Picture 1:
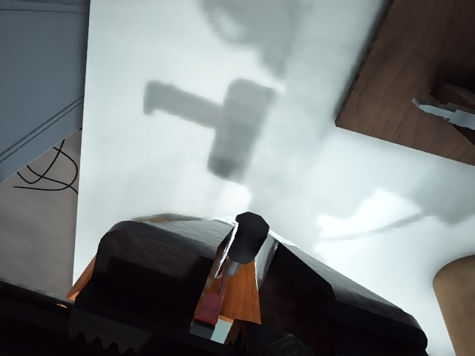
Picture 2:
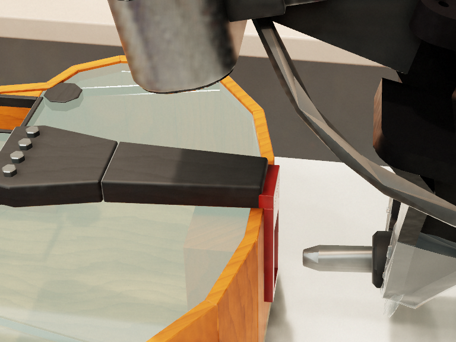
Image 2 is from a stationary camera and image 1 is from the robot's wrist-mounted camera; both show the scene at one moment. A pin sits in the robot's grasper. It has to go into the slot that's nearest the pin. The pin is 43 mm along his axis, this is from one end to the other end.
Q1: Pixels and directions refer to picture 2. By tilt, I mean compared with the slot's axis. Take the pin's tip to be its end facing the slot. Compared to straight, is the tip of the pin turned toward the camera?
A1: No
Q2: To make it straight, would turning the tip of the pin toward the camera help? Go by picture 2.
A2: Yes
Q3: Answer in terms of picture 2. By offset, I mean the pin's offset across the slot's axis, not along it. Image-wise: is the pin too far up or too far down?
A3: Too far down
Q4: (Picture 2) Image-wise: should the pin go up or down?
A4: Up
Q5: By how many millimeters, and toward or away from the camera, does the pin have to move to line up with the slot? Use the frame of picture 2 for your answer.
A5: 7.3 mm away from the camera.
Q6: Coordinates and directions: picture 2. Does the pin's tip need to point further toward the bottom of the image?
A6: No
